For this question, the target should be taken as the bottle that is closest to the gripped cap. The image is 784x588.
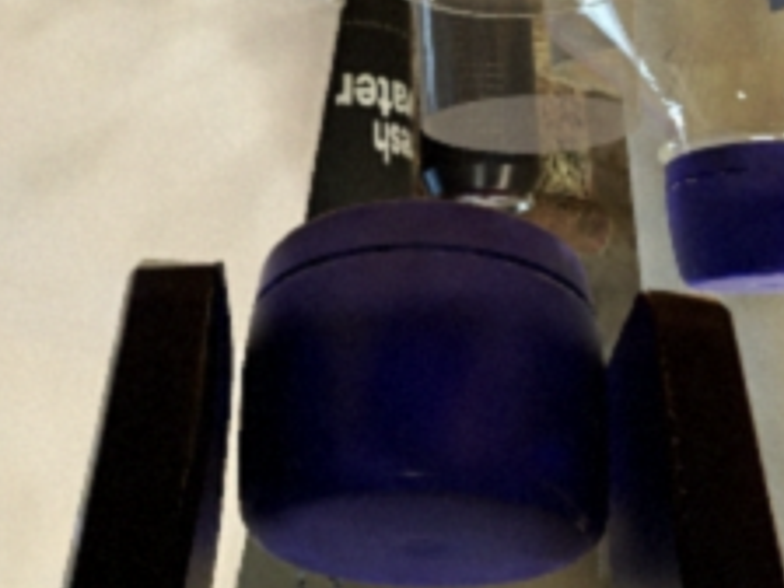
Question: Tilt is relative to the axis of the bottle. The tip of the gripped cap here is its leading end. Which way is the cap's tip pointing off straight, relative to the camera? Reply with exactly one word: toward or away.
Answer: away
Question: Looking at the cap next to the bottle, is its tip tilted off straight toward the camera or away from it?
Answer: Its tip is tilted off away from the camera.
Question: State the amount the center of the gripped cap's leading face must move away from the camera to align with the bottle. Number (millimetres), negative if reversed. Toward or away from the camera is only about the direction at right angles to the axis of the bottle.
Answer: 7.3
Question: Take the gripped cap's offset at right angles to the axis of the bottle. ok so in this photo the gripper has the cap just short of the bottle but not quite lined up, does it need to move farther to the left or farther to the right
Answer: farther to the right
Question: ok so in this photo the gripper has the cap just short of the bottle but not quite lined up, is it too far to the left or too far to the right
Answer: too far to the left
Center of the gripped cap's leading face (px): (423, 278)
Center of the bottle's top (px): (529, 127)
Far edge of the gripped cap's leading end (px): (431, 347)
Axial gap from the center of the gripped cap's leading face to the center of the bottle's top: 15.7 mm
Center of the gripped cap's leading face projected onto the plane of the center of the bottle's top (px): (420, 111)
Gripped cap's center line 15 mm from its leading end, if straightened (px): (426, 462)
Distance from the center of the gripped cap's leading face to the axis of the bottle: 13.2 mm
